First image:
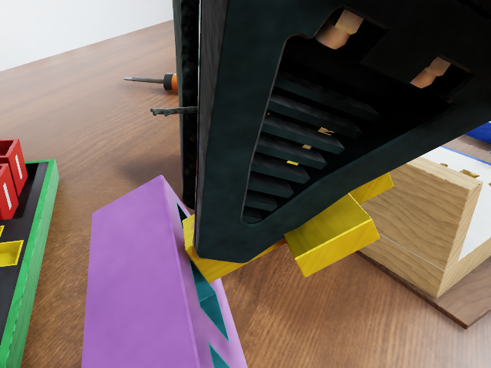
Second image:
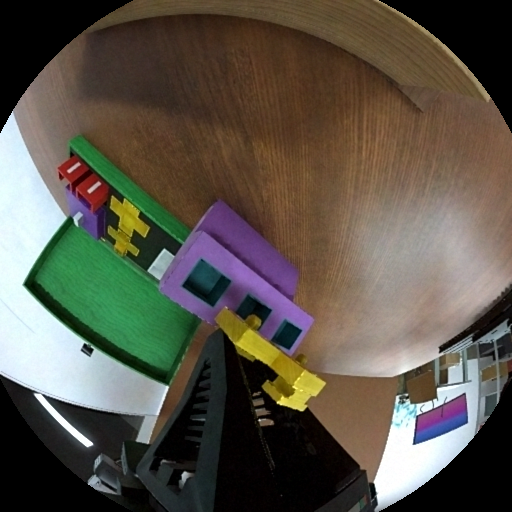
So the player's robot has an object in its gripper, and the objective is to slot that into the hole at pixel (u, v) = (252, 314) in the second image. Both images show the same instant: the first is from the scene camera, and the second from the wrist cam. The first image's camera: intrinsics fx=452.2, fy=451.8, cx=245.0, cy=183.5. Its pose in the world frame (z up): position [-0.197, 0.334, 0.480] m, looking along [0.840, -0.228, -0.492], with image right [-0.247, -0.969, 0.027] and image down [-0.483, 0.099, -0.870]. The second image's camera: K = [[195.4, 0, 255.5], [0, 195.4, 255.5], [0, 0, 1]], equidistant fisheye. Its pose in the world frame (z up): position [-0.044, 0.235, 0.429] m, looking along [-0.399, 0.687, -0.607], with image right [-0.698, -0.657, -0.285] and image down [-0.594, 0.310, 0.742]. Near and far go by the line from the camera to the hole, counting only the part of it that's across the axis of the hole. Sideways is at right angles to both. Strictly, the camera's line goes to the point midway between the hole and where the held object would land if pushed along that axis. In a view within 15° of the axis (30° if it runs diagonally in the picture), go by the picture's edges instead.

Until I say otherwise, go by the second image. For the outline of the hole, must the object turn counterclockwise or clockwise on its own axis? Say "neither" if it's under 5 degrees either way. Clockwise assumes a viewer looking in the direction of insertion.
counterclockwise

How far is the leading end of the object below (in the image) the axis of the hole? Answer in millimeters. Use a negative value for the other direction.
12.4

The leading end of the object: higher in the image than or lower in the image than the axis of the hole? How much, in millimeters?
12.4 mm lower

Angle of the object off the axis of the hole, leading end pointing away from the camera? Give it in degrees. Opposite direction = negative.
-1

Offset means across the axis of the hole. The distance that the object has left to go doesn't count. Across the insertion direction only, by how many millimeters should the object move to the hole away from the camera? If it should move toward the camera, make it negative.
+5.5 mm

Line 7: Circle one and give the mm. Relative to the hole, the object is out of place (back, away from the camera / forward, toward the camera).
Forward, toward the camera, 5.5 mm
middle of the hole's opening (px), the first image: [208, 298]
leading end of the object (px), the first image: [194, 251]
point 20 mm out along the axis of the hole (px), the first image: [271, 264]
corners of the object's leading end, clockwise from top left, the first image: [181, 220], [203, 252], [208, 284], [184, 249]
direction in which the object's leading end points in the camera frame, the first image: [-0.88, 0.47, 0.04]
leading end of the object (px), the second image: [233, 327]
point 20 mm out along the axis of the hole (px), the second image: [271, 327]
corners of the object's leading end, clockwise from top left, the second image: [230, 309], [250, 325], [235, 343], [214, 328]
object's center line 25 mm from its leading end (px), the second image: [256, 349]
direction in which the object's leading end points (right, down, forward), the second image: [-0.47, -0.08, 0.88]
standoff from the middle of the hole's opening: 3.0 mm
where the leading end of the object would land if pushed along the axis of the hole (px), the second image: [231, 325]
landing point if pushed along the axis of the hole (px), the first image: [185, 256]

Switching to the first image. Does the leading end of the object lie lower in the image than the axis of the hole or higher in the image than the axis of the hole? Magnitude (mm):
13.4 mm higher
